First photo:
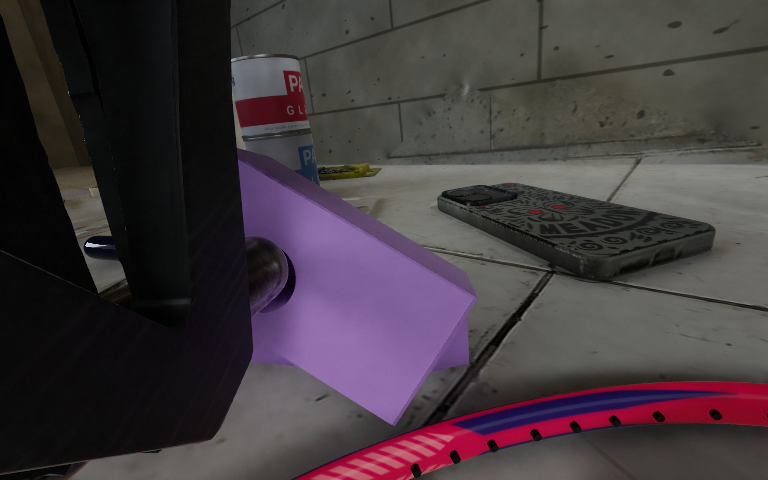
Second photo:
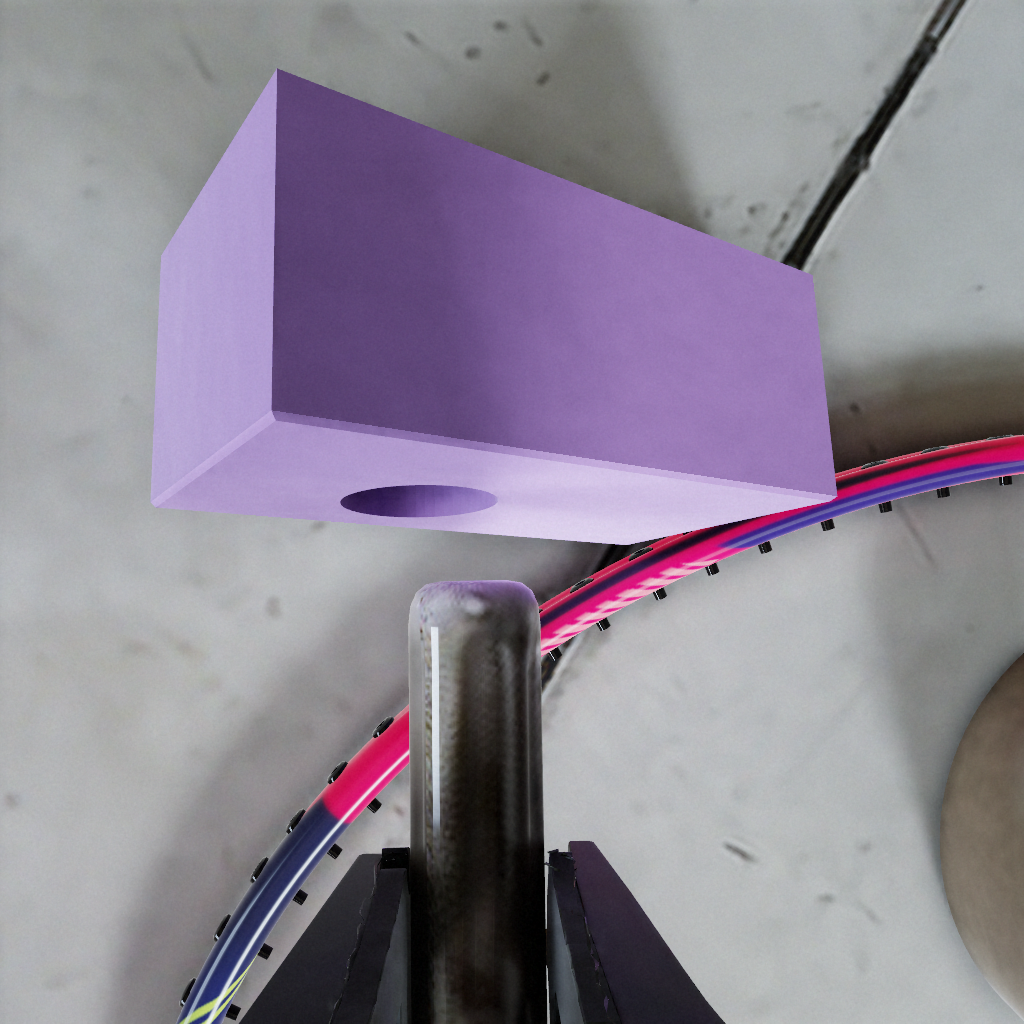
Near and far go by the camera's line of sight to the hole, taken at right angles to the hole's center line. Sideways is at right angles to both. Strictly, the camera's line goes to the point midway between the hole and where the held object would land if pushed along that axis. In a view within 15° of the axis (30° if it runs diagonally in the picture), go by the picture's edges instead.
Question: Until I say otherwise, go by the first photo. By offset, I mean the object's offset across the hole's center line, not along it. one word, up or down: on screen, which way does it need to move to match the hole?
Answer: down
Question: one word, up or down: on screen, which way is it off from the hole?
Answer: up
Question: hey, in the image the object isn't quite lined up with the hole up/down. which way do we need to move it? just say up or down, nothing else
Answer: down
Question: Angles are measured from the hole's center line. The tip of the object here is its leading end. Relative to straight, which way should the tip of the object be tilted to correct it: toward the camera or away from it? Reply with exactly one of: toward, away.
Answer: away
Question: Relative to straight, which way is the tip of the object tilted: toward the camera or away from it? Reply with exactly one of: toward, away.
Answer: toward
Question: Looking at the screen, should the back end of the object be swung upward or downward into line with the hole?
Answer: upward
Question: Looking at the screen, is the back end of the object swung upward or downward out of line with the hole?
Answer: downward
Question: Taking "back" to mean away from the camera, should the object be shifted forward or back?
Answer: back
